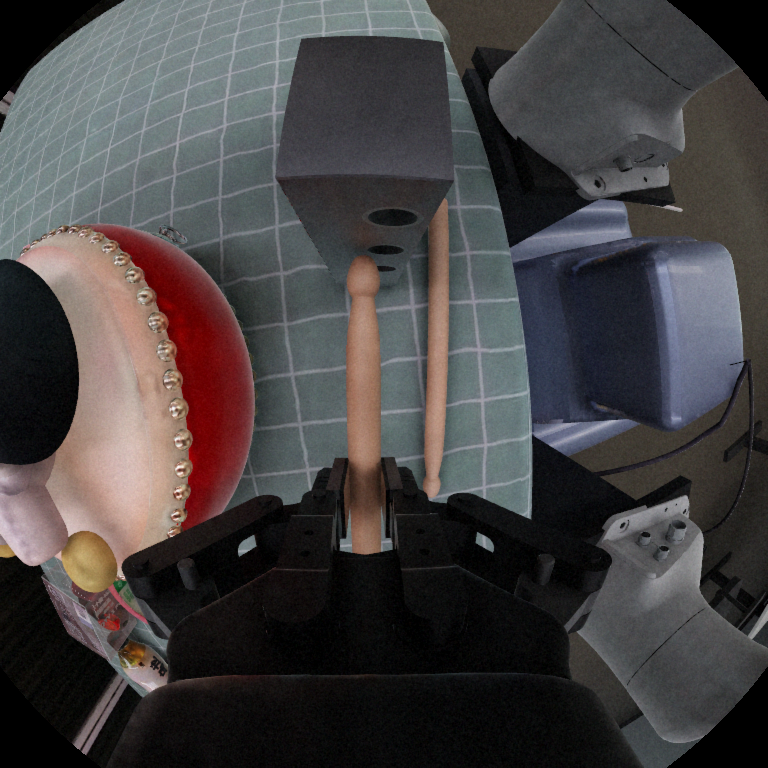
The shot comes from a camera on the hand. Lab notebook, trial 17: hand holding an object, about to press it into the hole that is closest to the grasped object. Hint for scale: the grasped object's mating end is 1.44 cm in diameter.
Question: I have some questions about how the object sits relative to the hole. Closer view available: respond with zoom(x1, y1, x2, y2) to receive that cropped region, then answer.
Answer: zoom(300, 210, 440, 350)
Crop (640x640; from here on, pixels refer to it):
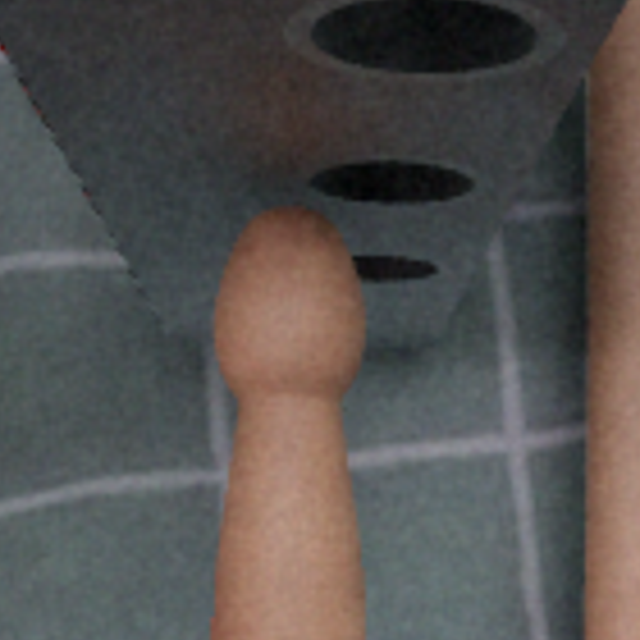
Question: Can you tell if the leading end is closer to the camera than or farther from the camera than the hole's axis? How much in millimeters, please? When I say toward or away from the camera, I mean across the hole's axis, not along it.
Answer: closer, 0.6 mm
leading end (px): [290, 209]
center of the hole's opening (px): [391, 183]
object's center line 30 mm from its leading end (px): [289, 520]
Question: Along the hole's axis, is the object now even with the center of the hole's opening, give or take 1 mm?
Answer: no
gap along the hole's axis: 2.9 mm
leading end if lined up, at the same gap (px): [390, 212]
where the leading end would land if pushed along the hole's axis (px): [291, 180]
